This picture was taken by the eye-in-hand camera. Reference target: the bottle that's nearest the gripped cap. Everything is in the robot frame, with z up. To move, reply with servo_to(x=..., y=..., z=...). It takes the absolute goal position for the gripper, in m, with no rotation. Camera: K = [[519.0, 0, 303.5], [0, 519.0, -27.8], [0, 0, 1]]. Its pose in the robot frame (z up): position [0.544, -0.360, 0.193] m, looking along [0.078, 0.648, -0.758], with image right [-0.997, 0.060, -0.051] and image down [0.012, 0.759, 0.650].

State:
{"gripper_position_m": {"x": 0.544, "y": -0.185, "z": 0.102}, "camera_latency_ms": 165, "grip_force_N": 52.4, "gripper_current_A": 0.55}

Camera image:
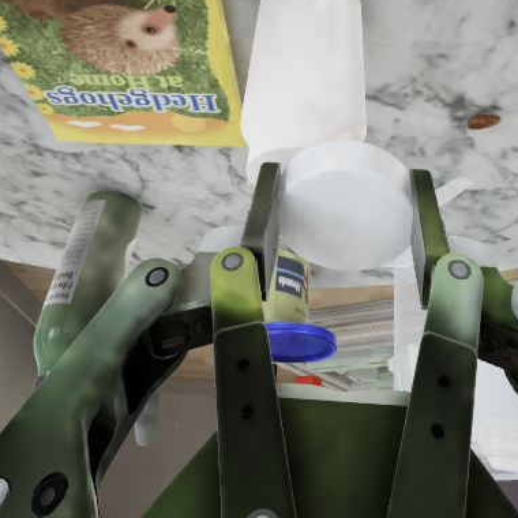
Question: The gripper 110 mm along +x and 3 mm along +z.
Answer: servo_to(x=0.654, y=-0.185, z=0.105)
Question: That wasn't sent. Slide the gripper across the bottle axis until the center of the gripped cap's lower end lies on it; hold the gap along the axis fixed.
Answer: servo_to(x=0.561, y=-0.177, z=0.102)
